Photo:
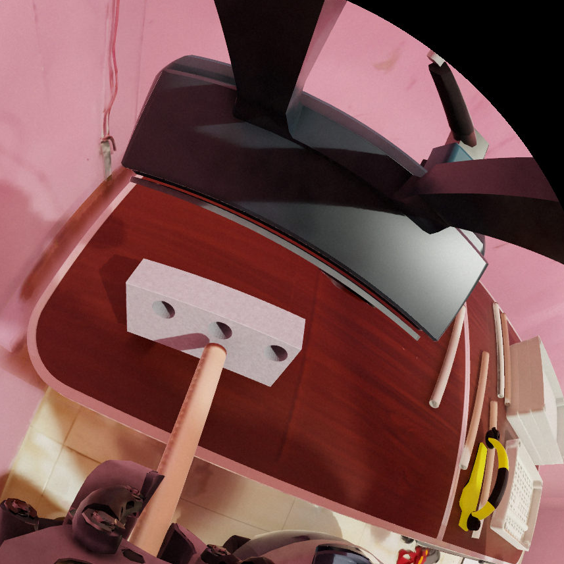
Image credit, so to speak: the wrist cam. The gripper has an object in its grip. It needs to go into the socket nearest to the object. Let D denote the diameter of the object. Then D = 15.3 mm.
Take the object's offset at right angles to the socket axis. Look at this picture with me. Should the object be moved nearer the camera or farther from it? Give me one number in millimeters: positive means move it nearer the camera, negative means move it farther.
+5 mm
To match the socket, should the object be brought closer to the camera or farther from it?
Closer
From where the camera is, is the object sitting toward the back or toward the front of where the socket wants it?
back
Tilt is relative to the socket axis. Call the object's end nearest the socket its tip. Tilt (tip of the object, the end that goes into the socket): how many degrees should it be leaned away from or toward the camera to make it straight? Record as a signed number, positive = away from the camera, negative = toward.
-6°
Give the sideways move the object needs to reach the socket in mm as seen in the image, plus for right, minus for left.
-2 mm
